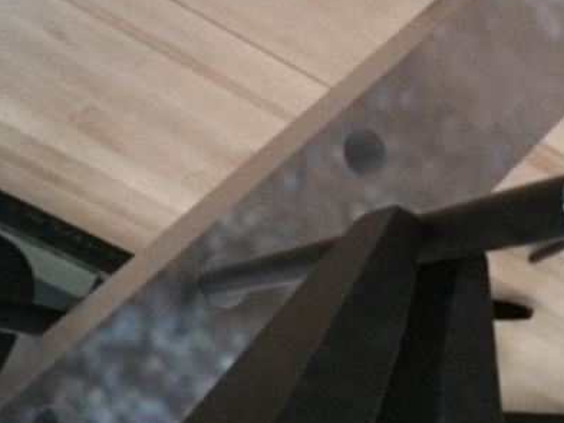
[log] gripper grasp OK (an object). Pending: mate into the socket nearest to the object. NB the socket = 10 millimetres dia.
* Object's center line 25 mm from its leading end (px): [258, 272]
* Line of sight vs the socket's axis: 22 degrees
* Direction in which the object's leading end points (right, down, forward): [-0.39, 0.21, 0.90]
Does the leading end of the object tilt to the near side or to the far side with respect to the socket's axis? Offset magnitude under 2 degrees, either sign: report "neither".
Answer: neither
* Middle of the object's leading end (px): [205, 284]
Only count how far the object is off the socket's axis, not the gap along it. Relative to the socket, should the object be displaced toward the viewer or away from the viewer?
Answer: Away from the viewer
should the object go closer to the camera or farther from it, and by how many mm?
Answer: farther from the camera, 4.3 mm
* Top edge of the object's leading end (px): [202, 272]
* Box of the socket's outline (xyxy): [199, 253, 249, 307]
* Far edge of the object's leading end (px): [216, 281]
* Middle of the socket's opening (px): [224, 280]
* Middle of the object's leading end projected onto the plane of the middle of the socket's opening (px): [203, 284]
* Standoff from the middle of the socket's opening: 1.0 mm
